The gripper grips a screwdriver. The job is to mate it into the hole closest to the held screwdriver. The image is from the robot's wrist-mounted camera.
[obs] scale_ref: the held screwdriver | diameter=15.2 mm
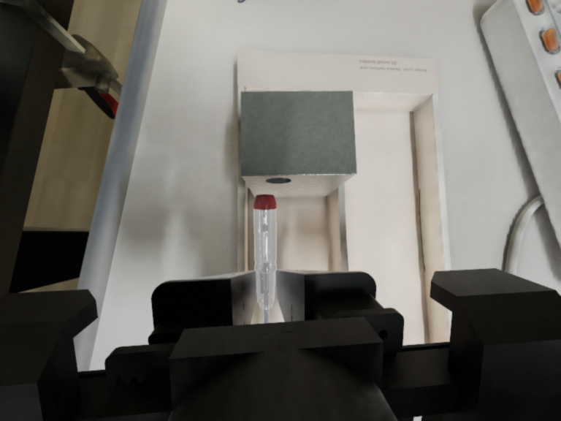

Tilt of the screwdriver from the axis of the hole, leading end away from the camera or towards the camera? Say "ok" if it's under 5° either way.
towards
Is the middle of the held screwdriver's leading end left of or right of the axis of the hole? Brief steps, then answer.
Leading end at [264, 194], hole at [278, 180]
Gap along the axis ≈ 8.0 mm
Pushed straight in, it lands at [264, 182]
Its miss has a component of 13.8 px left
Scale that way ≈ 1.55 px/mm
Offset = 13.8 / 1.55 = 8.9 mm
Answer: left
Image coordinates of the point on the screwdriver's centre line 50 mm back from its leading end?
[265, 268]
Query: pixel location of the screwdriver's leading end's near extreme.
[264, 195]
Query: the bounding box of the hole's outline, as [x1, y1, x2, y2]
[265, 177, 291, 183]
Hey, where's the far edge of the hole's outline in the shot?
[278, 183]
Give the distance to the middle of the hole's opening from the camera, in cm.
14.3 cm
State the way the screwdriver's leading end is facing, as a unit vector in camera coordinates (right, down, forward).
[0.00, -0.99, -0.14]
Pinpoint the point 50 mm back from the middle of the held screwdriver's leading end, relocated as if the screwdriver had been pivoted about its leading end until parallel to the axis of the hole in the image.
[265, 273]
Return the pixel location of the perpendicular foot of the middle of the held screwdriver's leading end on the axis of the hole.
[278, 193]
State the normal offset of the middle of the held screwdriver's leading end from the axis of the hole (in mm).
10.2 mm
